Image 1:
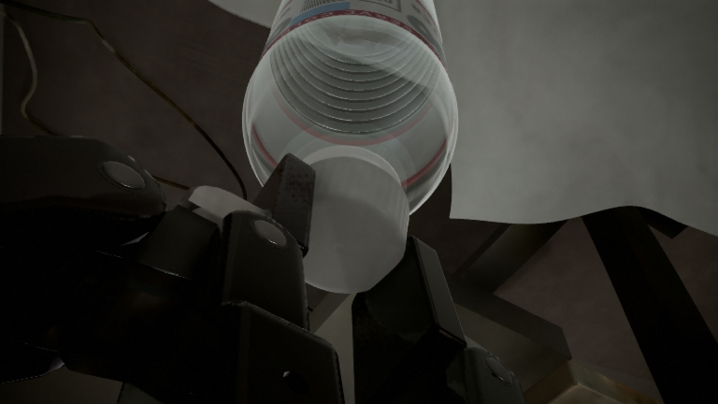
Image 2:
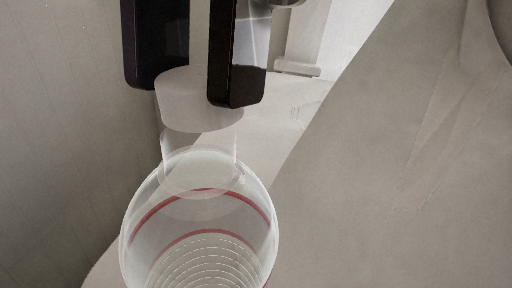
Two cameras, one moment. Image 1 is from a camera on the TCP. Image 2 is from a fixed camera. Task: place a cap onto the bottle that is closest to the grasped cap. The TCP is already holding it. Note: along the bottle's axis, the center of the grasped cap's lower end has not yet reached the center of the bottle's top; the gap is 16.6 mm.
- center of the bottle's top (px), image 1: x=345, y=196
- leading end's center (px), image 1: x=347, y=210
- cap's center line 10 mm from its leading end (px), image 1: x=340, y=239
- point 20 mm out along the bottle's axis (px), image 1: x=341, y=249
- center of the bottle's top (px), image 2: x=201, y=166
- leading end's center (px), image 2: x=204, y=112
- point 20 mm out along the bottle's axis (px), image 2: x=198, y=114
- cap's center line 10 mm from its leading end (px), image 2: x=200, y=83
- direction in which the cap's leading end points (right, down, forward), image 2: [0.01, 0.83, 0.55]
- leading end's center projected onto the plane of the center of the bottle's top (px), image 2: x=205, y=152
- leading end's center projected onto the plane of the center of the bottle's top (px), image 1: x=349, y=169
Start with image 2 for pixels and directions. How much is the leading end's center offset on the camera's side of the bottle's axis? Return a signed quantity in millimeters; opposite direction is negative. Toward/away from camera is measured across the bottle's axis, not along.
-8.3
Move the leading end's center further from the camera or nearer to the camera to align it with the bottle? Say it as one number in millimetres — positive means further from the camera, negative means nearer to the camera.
-8.3
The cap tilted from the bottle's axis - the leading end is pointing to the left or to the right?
right
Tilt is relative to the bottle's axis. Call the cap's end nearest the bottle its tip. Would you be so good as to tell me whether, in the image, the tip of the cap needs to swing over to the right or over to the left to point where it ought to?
It needs to swing 5.6° over to the left.
